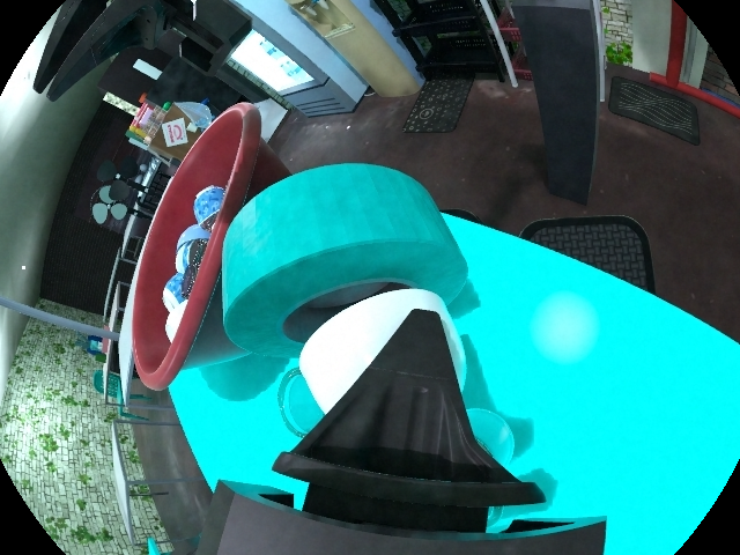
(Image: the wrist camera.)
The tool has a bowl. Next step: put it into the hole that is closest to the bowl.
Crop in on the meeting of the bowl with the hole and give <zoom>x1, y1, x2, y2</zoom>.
<zoom>200, 140, 480, 420</zoom>
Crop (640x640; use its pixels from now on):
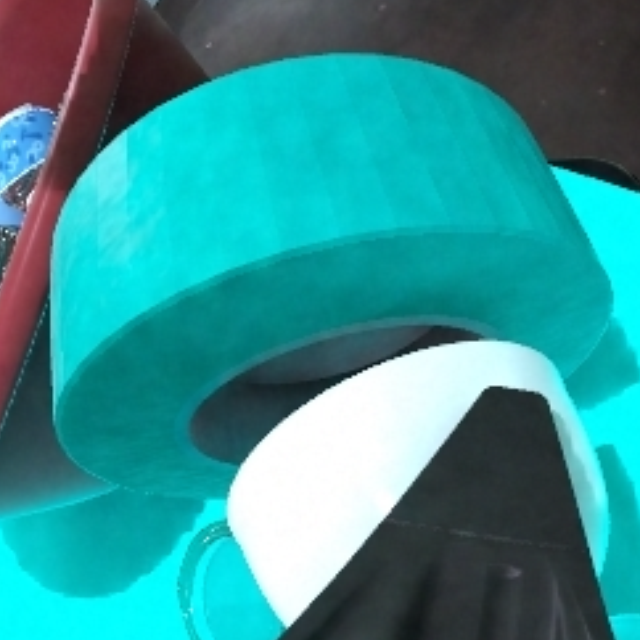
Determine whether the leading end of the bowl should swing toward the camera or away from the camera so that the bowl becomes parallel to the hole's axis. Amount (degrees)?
Toward, 13 deg
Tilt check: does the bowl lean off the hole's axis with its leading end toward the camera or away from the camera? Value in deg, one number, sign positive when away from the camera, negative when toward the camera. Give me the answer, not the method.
+13
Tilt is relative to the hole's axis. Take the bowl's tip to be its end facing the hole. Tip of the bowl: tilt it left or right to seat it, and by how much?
Right by 8°
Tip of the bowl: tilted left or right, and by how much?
Left by 8°
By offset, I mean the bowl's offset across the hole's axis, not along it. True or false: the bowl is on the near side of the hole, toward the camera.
True
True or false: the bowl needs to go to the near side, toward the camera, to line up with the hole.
False
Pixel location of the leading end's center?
(403, 467)
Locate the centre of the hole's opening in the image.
(347, 409)
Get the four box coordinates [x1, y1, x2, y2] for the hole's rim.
[188, 325, 499, 466]
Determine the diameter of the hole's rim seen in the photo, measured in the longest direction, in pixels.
319 px
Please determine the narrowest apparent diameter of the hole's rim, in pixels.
119 px
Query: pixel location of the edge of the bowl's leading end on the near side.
(371, 364)
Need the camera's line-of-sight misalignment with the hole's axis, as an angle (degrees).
69 deg
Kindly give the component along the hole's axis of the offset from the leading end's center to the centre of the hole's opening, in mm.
24 mm
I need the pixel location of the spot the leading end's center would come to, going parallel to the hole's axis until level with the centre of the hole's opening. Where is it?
(375, 377)
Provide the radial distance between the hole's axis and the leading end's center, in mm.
18 mm
